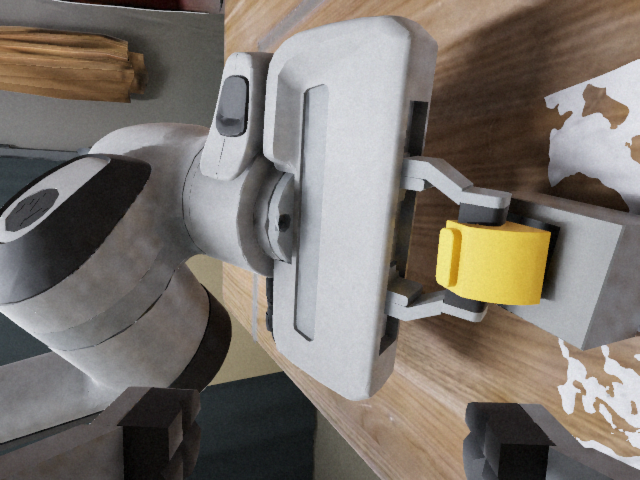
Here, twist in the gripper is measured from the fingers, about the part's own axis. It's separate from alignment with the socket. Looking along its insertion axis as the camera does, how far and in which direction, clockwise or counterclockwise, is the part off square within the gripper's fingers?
It's 6° counterclockwise off square in the fingers.
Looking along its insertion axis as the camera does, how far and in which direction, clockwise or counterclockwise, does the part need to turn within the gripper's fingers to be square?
It needs to turn 6° clockwise in the fingers.
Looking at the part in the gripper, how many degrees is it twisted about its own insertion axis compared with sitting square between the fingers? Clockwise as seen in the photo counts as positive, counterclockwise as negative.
-6°
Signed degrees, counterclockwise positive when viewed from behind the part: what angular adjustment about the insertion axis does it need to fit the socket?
-5
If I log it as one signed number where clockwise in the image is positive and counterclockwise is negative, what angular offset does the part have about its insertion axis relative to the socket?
-5°
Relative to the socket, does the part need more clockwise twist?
Yes.
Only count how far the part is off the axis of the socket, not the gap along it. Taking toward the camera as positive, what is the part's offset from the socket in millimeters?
3.2 mm
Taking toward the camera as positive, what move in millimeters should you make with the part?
-3.2 mm
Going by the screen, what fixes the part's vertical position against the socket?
Bring it higher
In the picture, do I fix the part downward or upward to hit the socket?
Fix it upward in the picture.
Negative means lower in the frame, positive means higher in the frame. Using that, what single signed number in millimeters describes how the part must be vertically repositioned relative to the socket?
+3.4 mm
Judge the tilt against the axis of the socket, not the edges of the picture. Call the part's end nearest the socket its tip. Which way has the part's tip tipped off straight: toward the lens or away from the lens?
Toward the lens, by 12°.
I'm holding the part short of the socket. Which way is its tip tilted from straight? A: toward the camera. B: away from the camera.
A
